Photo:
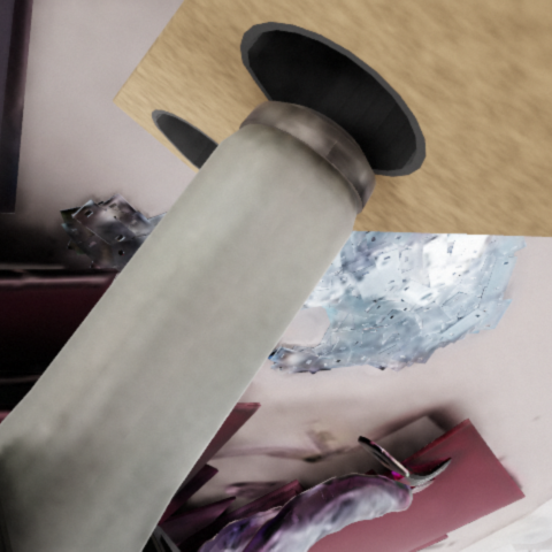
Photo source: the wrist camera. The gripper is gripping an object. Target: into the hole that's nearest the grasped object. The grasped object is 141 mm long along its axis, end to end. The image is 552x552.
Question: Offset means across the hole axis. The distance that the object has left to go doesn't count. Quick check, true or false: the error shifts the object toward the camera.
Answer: False
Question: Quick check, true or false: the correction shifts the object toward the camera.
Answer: True
